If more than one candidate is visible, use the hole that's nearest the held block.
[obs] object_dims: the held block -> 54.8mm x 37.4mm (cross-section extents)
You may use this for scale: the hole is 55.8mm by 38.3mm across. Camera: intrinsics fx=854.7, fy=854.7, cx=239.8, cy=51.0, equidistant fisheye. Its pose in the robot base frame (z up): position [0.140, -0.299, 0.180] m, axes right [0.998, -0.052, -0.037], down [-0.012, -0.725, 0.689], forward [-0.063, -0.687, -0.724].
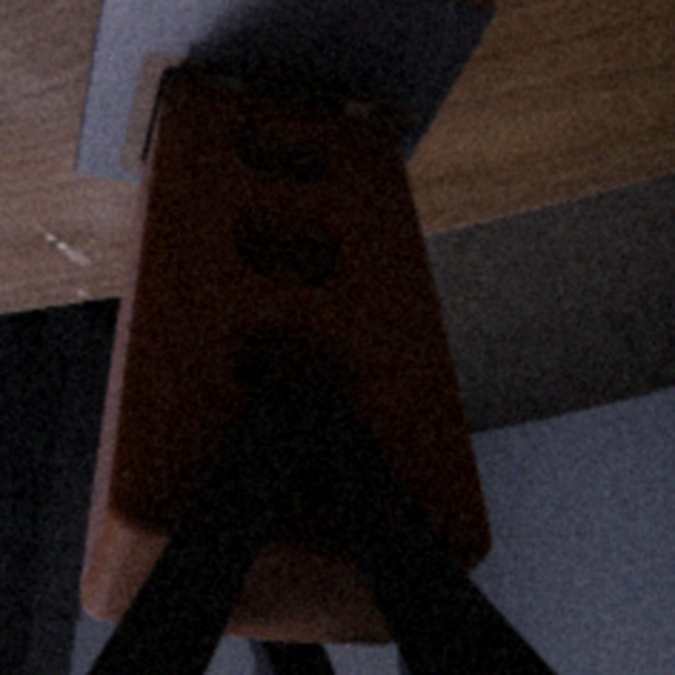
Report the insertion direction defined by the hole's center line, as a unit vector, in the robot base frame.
[0.00, 0.00, -1.00]
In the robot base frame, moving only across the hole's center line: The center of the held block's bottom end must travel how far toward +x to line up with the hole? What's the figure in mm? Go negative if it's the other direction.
-0.5
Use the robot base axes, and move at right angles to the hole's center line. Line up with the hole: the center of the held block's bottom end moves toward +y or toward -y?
-y
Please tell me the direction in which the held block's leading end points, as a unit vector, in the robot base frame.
[-0.05, -0.25, -0.97]
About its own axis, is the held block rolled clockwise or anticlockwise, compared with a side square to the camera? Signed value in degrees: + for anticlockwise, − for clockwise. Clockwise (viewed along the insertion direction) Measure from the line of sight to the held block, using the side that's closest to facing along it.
-17
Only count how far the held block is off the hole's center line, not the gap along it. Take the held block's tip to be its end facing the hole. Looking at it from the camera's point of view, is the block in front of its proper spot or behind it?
front
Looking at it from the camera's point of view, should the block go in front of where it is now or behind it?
behind
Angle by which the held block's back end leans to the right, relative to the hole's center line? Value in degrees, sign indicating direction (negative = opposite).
2
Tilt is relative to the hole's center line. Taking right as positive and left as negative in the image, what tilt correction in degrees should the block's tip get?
2°
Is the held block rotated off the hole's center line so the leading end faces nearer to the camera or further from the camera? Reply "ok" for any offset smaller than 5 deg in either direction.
further
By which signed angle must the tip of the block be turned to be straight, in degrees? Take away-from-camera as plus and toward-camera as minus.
-14°
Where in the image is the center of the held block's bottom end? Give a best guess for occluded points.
[263, 158]
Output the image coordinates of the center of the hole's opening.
[262, 139]
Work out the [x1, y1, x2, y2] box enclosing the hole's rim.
[139, 63, 397, 202]
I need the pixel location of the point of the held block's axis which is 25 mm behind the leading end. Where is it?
[266, 227]
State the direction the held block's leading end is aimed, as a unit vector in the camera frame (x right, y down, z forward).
[0.00, -0.49, 0.87]
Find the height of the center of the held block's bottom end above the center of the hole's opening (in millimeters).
7.4
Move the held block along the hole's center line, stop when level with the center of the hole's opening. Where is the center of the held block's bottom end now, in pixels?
[264, 135]
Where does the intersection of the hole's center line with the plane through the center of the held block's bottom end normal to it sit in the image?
[262, 162]
